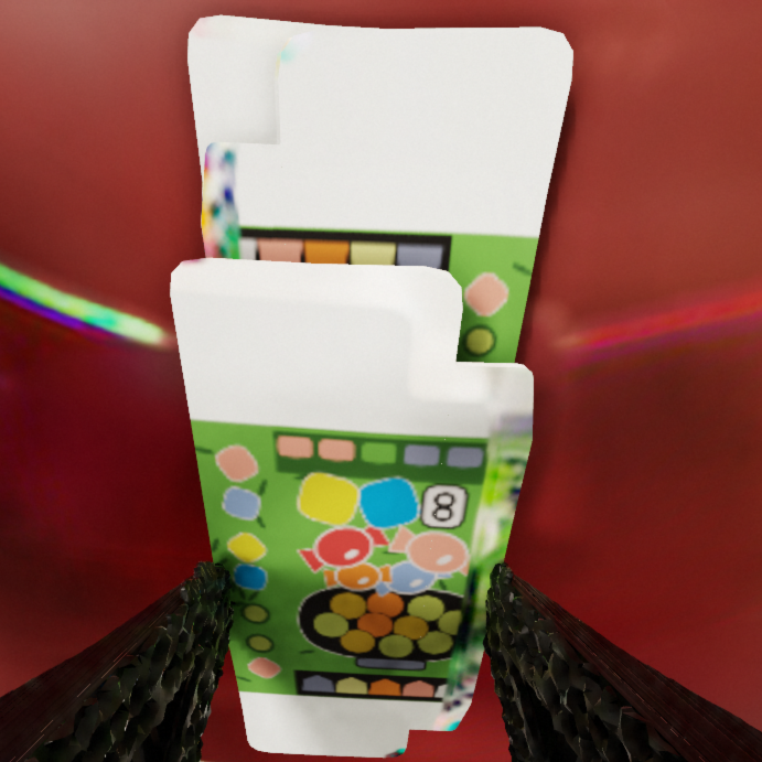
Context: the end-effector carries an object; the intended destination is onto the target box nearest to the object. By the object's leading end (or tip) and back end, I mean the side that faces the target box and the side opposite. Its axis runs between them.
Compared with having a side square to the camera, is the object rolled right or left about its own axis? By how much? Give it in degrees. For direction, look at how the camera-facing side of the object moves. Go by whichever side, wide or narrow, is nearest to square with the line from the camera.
0.4 deg left

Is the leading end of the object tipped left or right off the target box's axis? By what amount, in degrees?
0.4 deg left

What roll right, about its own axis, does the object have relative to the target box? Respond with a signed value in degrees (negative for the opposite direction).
-0.5

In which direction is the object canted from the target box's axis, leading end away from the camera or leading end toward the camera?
away

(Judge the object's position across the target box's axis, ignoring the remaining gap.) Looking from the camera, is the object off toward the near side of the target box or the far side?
Far side

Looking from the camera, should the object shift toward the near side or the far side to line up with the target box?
Near side

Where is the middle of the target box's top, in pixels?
x=362, y=421

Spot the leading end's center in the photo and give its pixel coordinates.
x=355, y=580

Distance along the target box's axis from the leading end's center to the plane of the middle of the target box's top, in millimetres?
19 mm

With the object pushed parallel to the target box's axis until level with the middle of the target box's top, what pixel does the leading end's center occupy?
x=358, y=520
